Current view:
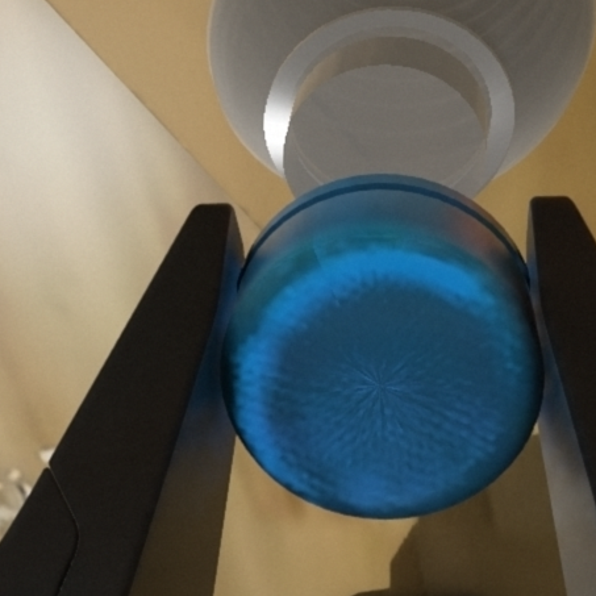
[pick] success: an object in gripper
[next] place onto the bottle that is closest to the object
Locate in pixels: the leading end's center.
[383, 315]
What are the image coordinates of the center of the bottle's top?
[383, 158]
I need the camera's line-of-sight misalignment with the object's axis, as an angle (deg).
24
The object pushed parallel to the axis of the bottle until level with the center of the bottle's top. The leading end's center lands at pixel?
[384, 171]
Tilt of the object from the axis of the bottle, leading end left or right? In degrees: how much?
1 degree right
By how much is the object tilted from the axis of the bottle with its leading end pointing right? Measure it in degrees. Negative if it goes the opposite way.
1
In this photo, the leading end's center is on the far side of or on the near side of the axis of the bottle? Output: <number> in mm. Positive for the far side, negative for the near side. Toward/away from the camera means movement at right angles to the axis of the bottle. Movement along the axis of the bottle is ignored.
2
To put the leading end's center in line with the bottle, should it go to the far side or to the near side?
near side
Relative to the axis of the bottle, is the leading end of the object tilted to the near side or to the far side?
far side
